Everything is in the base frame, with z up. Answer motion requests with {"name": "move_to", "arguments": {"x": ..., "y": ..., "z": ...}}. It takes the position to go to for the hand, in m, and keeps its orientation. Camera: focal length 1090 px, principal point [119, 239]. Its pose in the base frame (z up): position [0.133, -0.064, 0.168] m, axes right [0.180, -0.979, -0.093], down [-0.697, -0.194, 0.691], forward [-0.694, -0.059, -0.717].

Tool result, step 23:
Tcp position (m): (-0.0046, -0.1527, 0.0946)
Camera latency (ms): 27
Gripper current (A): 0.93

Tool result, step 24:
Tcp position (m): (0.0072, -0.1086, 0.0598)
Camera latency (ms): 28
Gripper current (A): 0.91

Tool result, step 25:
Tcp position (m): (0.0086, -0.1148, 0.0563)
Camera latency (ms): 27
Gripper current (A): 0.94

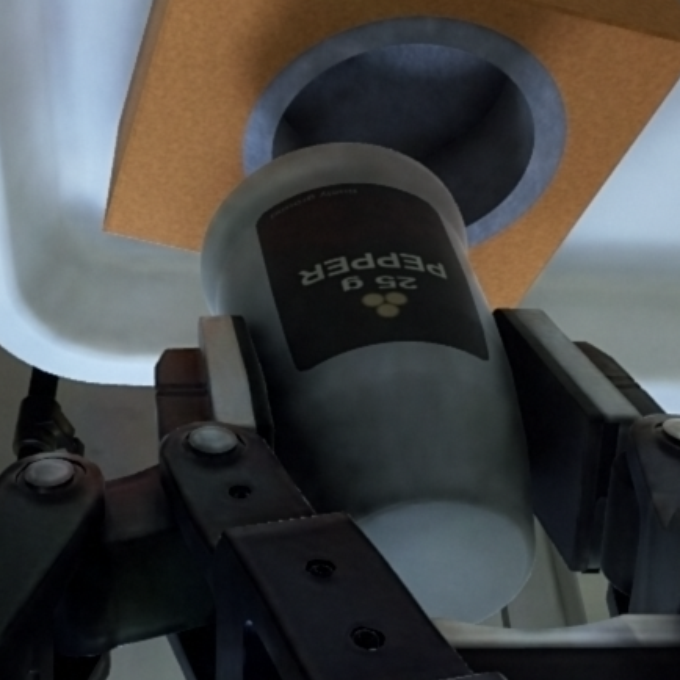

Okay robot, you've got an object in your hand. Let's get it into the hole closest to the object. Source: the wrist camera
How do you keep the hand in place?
{"name": "move_to", "arguments": {"x": 0.0086, "y": -0.1148, "z": 0.0563}}

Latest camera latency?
27 ms

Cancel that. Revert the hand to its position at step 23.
{"name": "move_to", "arguments": {"x": -0.0046, "y": -0.1527, "z": 0.0946}}

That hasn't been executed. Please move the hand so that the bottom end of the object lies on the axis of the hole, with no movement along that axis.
{"name": "move_to", "arguments": {"x": 0.0193, "y": -0.1257, "z": 0.0563}}
